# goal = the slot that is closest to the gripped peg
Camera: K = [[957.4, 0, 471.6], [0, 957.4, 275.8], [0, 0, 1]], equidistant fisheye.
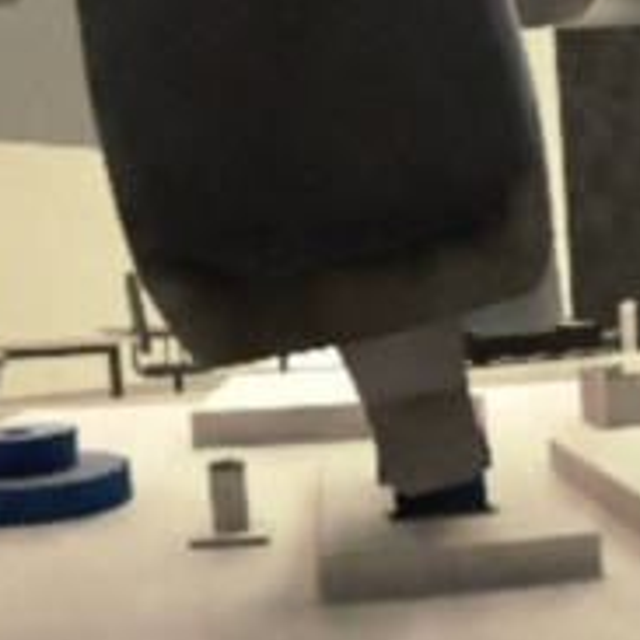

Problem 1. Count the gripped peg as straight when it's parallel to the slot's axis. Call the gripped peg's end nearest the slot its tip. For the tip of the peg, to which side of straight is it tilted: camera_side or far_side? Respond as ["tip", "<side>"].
["tip", "far_side"]
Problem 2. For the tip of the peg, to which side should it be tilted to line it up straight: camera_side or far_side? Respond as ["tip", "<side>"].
["tip", "camera_side"]
